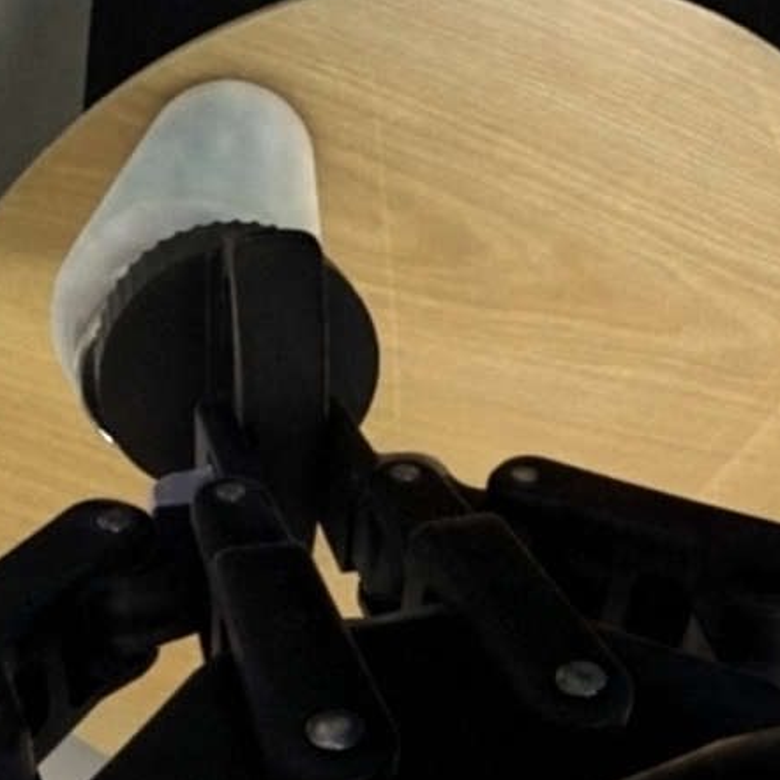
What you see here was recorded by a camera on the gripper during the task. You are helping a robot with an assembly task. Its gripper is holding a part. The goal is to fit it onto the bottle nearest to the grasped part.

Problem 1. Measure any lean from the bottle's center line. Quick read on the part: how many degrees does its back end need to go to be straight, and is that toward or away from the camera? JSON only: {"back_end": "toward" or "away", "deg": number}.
{"back_end": "away", "deg": 7}
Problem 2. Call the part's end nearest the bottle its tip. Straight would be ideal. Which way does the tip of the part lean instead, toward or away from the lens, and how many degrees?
Away from the lens, 7°
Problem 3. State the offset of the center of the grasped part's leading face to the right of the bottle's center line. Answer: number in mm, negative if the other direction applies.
13
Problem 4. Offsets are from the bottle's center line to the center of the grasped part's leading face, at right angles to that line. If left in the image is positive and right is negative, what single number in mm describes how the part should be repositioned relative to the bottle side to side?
+13 mm
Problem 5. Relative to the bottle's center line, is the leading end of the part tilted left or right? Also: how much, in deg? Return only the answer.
Left, 12 degrees
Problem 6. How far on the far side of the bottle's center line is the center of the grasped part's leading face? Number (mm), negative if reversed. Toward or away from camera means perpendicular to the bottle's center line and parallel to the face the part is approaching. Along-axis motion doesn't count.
-24
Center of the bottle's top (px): (171, 390)
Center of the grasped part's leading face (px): (229, 346)
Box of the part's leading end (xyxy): [95, 219, 357, 459]
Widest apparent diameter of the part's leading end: 265 px
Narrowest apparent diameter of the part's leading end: 236 px
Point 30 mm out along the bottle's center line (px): (155, 452)
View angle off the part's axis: 26 degrees
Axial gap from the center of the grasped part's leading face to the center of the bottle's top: 11 mm
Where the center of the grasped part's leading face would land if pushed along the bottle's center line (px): (232, 326)
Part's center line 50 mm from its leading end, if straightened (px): (210, 461)
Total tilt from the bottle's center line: 14 degrees
